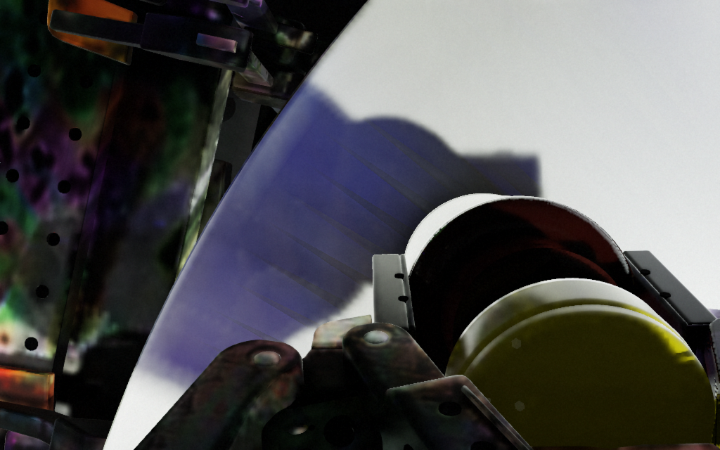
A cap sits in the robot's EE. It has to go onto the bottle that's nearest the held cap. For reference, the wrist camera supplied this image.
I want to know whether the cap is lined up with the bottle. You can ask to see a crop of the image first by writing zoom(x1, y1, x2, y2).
zoom(290, 20, 720, 450)
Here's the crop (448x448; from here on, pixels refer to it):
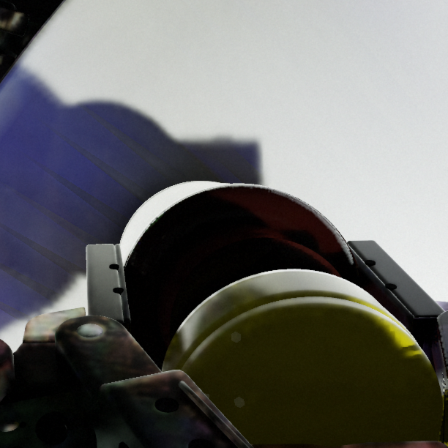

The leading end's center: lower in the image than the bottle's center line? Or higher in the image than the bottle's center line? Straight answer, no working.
Lower

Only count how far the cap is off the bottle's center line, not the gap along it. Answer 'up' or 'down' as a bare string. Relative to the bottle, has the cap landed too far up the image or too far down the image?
down

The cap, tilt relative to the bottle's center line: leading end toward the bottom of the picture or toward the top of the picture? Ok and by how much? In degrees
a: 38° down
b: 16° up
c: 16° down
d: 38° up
b

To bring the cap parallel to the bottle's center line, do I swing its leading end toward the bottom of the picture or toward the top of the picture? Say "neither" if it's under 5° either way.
Down

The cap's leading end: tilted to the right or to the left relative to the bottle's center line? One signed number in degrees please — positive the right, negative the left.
-3

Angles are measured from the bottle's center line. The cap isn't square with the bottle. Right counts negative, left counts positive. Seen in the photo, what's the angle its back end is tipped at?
-3°
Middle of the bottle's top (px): (263, 330)
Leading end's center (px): (282, 381)
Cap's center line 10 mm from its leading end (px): (299, 417)
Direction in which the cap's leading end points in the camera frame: [0.00, -0.32, 0.95]
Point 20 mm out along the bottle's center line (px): (289, 358)
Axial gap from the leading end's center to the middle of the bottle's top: 8.5 mm
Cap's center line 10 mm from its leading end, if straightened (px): (296, 399)
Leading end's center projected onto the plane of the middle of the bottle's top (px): (271, 368)
